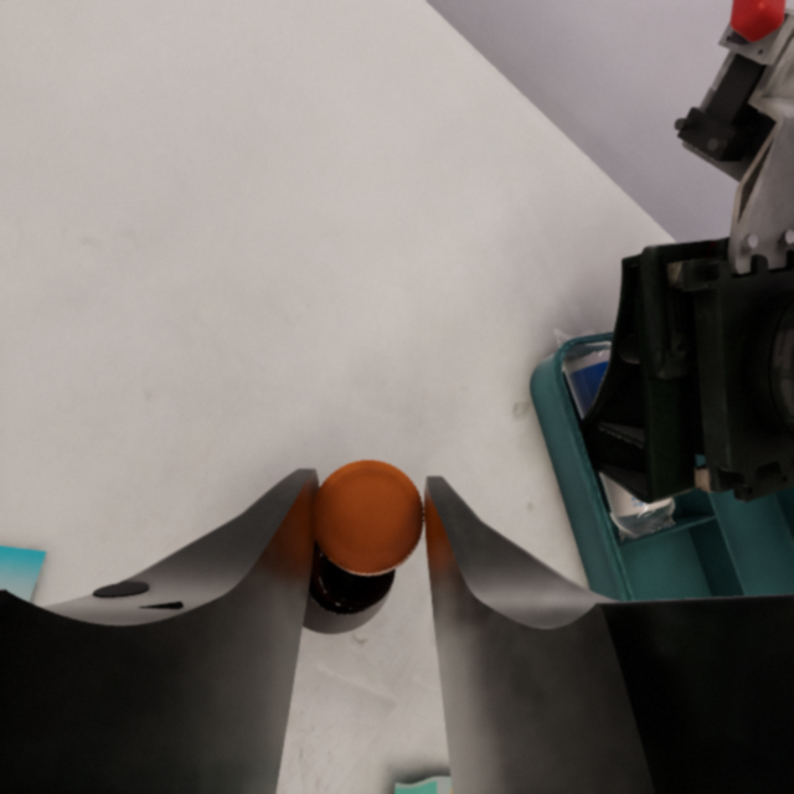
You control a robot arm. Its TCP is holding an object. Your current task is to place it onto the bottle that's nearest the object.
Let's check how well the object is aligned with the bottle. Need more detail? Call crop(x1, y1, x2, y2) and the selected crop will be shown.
crop(230, 370, 530, 670)
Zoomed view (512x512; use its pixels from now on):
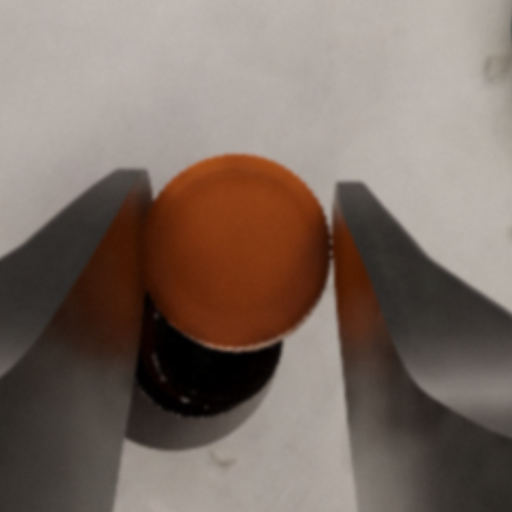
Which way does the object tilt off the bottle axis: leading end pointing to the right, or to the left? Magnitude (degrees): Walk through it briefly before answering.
Leading end at (239, 257)
10 mm back along its center line: (237, 251)
If it were straight, that would be at (256, 252)
The difference has a component of 18.6 px to the left
At about 6.34 px/mm, that's 18.6 / 6.34 = 2.9 mm
Its tail end leans asin(2.9 / 10) = 17° that way, so its leading end points to the right
=> right, 17°
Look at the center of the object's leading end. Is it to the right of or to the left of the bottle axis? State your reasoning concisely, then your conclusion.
Leading end at (239, 257), bottle at (219, 337)
Gap along the axis ≈ 21.7 mm
Pushed straight on, it lands at (209, 265)
Its miss has a component of 12.2 px to the left
Scale that way ≈ 5.4 px/mm
Offset = 12.2 / 5.4 = 2.3 mm
=> left
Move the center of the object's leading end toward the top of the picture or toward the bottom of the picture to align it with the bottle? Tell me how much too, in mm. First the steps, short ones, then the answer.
Leading end at (239, 257), bottle at (219, 337)
Gap along the axis ≈ 21.7 mm
Pushed straight on, it lands at (209, 265)
Its miss has a component of 71.9 px toward the top of the picture
Scale that way ≈ 5.72 px/mm
Offset = 71.9 / 5.72 = 12.6 mm
=> down, 12.6 mm
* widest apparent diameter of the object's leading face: 184 px
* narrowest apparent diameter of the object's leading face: 179 px
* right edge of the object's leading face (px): (329, 256)
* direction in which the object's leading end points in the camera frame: [-0.01, 0.30, 0.96]
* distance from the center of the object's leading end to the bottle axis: 12.8 mm
